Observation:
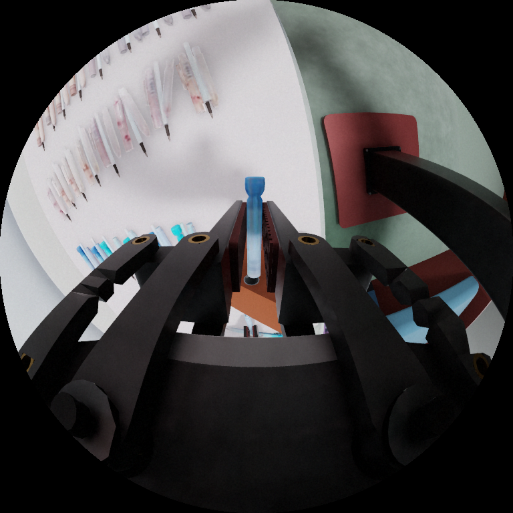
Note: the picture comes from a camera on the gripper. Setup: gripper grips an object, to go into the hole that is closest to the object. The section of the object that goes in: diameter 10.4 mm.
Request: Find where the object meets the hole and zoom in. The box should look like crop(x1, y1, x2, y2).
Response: crop(200, 220, 300, 320)
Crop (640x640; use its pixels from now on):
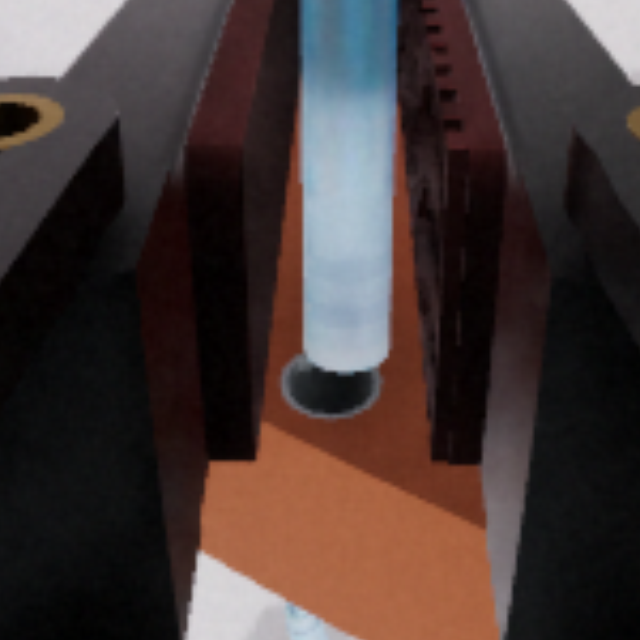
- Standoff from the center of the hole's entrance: 9.5 mm
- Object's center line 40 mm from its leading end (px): (348, 41)

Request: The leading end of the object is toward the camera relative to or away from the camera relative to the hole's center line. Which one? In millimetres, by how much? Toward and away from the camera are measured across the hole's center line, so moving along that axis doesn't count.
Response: Toward, 3.6 mm
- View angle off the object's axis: 58°
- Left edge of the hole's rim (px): (286, 381)
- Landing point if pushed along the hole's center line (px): (345, 401)
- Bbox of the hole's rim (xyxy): [287, 352, 374, 413]

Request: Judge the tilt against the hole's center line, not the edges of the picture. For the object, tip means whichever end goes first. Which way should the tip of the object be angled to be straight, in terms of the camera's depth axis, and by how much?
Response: Away from the camera, 12°

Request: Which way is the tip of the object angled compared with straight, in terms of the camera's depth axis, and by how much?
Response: Toward the camera, 12°
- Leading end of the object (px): (346, 349)

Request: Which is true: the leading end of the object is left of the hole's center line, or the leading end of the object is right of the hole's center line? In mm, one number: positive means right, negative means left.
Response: 2.0
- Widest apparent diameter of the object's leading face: 84 px
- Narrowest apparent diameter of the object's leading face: 44 px
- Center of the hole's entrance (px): (331, 382)
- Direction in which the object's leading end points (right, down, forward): [-0.01, 0.90, 0.44]
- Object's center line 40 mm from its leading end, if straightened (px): (351, 71)
